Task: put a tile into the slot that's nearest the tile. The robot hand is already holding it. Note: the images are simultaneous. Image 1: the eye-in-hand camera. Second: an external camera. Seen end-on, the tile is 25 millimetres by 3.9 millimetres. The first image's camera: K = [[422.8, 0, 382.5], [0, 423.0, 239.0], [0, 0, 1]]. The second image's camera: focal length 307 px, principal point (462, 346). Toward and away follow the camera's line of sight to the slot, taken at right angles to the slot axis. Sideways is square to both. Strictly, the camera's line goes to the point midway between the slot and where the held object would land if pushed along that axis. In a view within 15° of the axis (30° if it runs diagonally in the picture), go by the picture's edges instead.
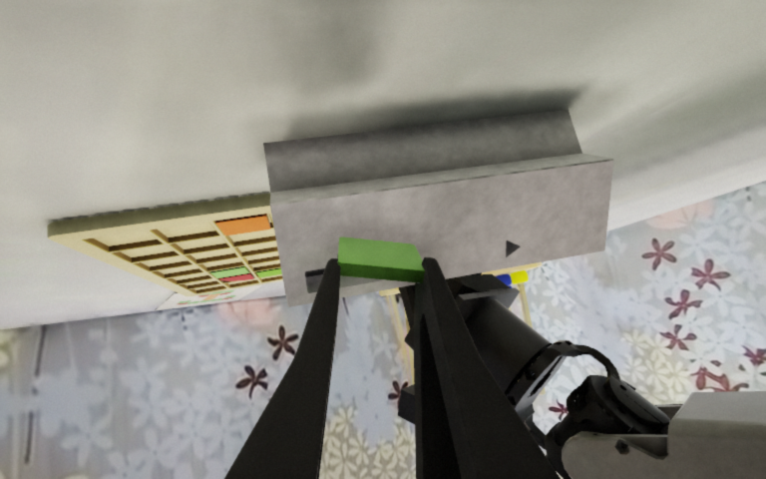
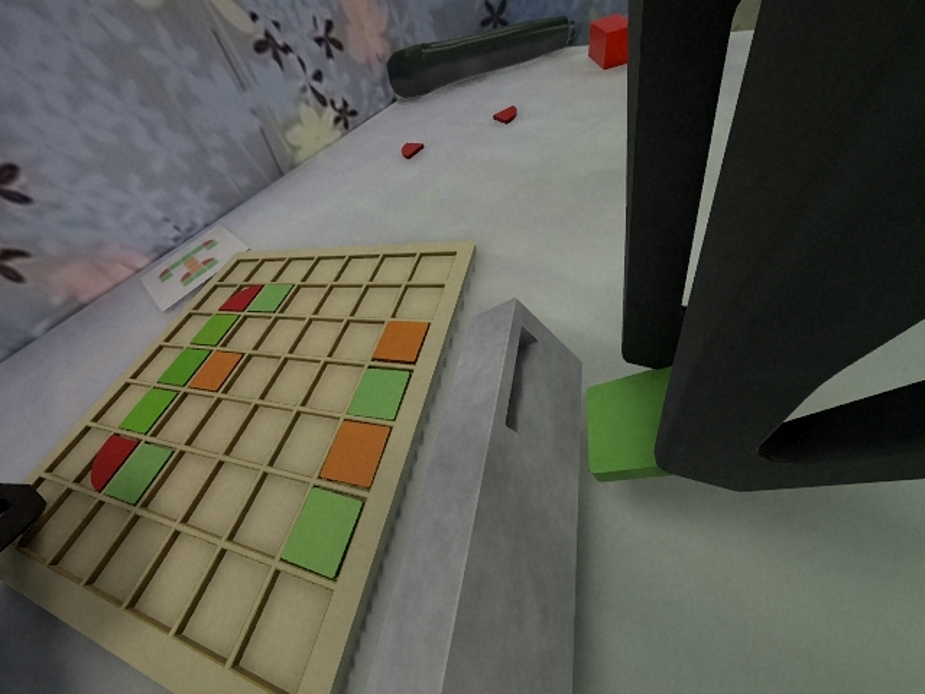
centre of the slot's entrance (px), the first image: (347, 275)
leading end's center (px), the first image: (376, 245)
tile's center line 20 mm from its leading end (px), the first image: (381, 267)
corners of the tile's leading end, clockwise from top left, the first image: (339, 236), (414, 243), (412, 255), (338, 247)
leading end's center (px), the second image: (590, 430)
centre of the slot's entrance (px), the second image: (523, 378)
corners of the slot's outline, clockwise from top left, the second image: (521, 325), (538, 341), (526, 438), (504, 425)
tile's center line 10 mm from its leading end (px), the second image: (634, 421)
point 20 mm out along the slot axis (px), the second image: (598, 361)
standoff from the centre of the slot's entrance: 11.2 mm
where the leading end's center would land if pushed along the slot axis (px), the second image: (550, 433)
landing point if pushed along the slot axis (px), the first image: (369, 235)

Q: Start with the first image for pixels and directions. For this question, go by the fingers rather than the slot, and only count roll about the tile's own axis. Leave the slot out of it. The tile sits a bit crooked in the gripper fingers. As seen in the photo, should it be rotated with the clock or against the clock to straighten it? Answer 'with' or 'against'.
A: against

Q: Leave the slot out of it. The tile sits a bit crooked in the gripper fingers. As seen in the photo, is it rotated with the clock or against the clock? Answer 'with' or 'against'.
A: with

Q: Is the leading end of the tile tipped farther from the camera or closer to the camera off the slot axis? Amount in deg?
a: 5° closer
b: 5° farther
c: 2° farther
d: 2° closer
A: b

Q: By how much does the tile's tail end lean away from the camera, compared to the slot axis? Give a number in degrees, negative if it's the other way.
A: -5

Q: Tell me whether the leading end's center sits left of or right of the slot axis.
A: right

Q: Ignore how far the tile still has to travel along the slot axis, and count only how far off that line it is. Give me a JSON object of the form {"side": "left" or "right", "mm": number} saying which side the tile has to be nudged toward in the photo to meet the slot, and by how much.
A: {"side": "left", "mm": 13.7}

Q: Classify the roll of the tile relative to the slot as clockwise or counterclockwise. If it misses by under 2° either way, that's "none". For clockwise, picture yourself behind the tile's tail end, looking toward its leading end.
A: clockwise

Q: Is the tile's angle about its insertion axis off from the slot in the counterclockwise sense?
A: No.

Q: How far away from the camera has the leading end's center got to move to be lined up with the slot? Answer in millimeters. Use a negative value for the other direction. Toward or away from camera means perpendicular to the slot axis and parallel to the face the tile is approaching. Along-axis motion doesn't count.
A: +9.8

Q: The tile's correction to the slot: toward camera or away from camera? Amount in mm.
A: Away from camera, 9.8 mm.

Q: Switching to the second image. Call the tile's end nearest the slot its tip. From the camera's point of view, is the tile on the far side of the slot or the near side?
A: The far side

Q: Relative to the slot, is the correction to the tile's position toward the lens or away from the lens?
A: Toward the lens
